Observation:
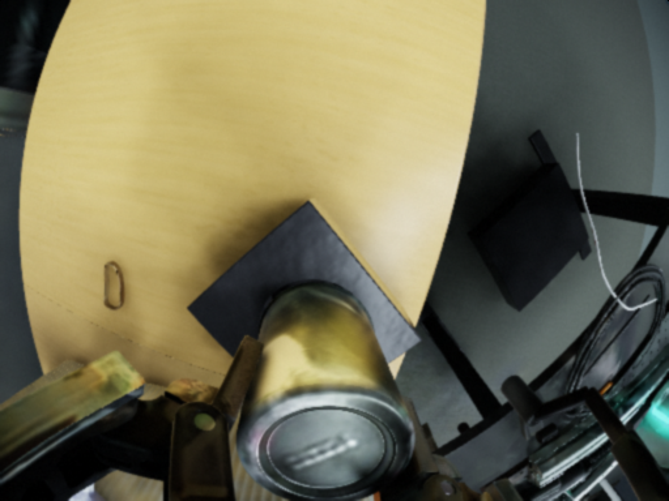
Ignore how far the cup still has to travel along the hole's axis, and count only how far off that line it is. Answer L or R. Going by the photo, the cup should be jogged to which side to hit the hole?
L
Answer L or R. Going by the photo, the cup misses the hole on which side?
R
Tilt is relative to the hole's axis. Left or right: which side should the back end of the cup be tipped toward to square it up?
Left
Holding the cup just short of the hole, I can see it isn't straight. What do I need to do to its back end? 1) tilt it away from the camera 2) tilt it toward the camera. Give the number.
1
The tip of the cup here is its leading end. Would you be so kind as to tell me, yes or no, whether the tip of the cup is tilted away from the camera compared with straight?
Yes
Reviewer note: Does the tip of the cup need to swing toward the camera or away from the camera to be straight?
The tip needs to swing 9.1° toward the camera.
